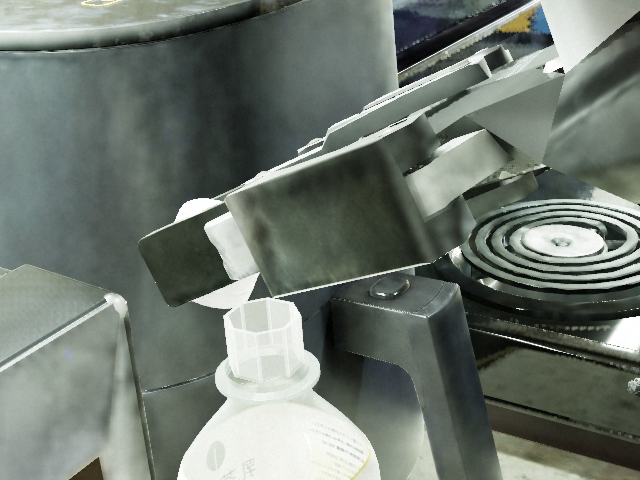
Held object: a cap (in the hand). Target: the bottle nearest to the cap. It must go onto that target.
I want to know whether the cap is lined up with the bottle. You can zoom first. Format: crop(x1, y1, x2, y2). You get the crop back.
crop(50, 100, 370, 420)
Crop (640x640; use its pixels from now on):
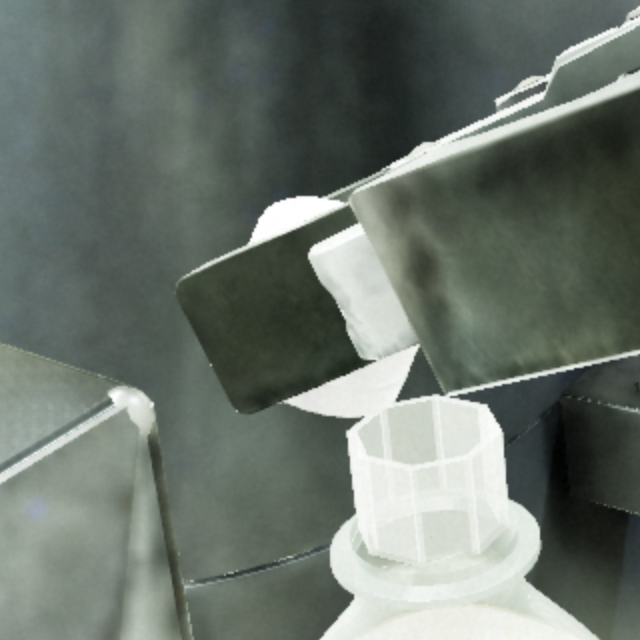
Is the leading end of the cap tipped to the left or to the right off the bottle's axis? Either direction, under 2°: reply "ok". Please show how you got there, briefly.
Leading end at [306, 357]
10 mm back along its center line: [330, 302]
If it were straight, that would be at [299, 296]
The difference has a component of 30.9 px to the right
At about 6.88 px/mm, that's 30.9 / 6.88 = 4.5 mm
Its top leans asin(4.5 / 10) = 27° that way, so its leading end points to the left
So: left
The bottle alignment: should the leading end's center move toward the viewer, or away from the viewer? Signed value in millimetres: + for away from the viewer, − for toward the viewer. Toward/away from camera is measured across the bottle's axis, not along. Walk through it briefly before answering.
Leading end at [306, 357], bottle at [423, 431]
Gap along the axis ≈ 15.2 mm
Pushed straight on, it lands at [318, 446]
Its miss has a component of 2.8 px toward the viewer
Scale that way ≈ 3.13 px/mm
Offset = 2.8 / 3.13 = 0.9 mm
So: 0.9
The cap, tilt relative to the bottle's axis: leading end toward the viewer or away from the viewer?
away
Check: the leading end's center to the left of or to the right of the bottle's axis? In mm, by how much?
left, 16.1 mm
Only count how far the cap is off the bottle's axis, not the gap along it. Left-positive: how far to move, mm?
-16.1 mm
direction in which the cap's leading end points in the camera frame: [-0.40, 0.81, 0.42]
